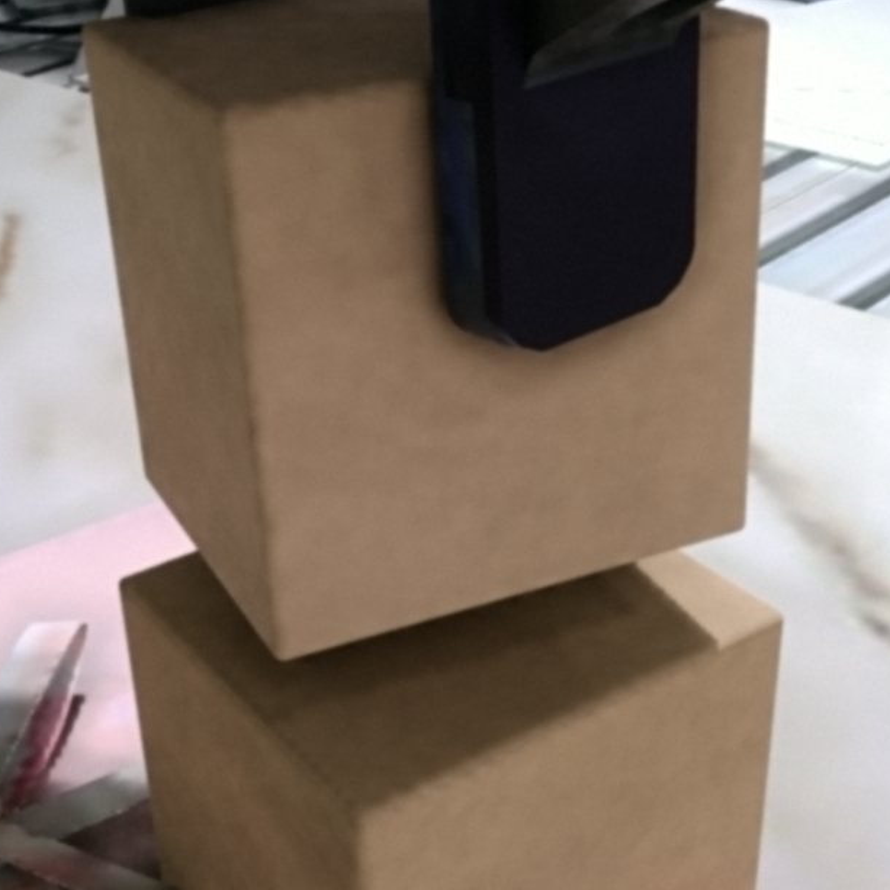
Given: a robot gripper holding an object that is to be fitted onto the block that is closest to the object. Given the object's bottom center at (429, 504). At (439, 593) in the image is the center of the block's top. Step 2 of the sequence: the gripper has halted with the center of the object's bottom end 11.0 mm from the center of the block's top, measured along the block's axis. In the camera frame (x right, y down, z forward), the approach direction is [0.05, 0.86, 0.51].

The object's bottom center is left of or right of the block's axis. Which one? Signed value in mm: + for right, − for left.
-0.8
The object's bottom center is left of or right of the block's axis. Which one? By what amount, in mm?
left, 0.8 mm
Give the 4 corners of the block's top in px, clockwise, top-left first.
(111, 576), (498, 432), (792, 612), (356, 821)
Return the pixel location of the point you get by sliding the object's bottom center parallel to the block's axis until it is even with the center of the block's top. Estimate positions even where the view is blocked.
(431, 594)
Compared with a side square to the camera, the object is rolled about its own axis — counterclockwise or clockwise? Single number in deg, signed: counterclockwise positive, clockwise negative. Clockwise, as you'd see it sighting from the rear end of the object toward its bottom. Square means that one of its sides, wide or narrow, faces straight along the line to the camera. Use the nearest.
23.7
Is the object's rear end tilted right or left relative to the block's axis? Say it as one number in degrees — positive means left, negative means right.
1.1
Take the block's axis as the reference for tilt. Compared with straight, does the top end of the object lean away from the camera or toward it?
away
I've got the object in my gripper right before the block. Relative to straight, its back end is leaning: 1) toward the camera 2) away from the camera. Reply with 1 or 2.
2
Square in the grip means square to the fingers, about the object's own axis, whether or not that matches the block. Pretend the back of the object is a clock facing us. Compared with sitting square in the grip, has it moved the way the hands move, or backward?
It has moved the way the hands move, 14.5°.
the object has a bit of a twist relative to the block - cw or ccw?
cw
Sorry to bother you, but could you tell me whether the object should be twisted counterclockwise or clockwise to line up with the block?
Counterclockwise
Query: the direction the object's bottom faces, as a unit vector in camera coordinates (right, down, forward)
[0.07, 0.88, 0.46]
